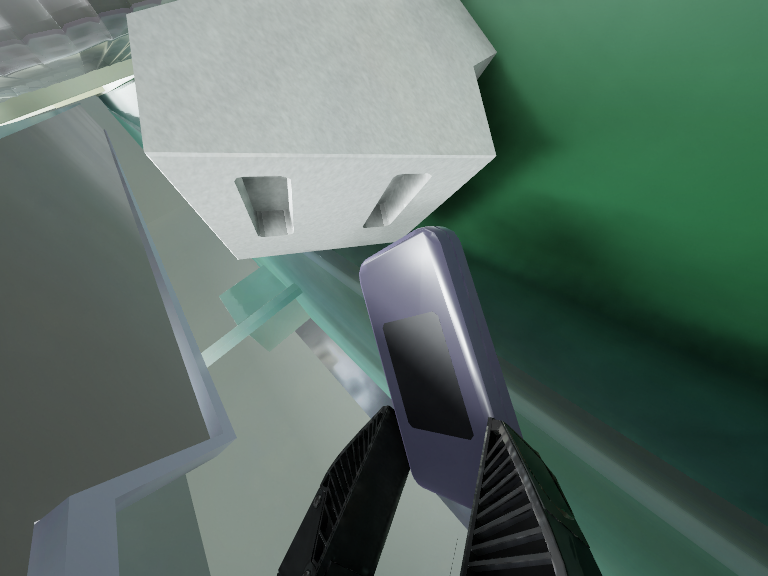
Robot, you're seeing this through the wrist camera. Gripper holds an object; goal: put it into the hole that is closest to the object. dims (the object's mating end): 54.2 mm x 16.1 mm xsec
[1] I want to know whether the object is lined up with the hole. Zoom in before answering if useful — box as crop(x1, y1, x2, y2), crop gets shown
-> crop(150, 106, 620, 576)
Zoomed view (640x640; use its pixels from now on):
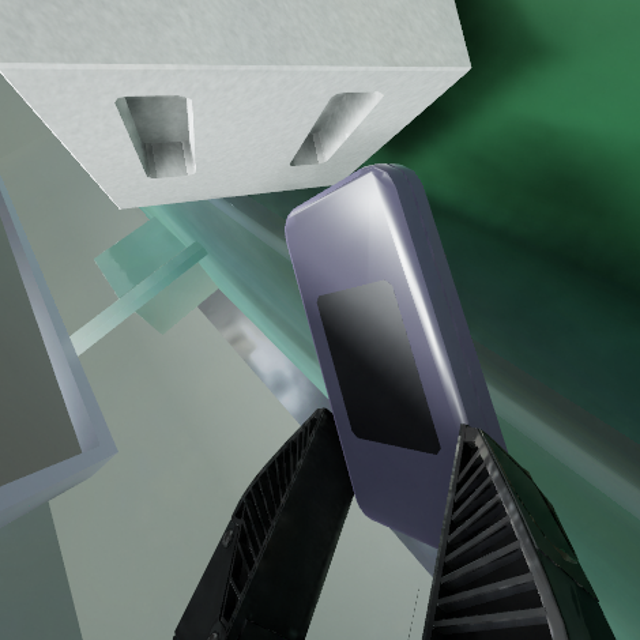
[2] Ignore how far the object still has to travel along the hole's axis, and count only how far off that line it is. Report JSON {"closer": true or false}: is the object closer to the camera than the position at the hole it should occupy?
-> {"closer": true}
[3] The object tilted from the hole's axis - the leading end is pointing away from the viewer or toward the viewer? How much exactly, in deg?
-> 1 degree away
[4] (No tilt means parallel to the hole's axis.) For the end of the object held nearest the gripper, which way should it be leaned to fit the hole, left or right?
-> left
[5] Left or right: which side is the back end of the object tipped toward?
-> Right
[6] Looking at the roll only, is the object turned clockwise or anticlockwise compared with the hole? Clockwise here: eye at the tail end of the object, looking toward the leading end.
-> Clockwise
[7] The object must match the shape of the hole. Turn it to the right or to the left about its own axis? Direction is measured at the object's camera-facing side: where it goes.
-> Left
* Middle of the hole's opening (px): (328, 136)
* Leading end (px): (338, 188)
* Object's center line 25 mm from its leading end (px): (359, 260)
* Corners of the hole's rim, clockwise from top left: (334, 92), (387, 91), (325, 163), (287, 166)
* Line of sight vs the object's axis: 76 degrees
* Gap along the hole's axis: 20 mm
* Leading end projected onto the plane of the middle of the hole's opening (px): (326, 132)
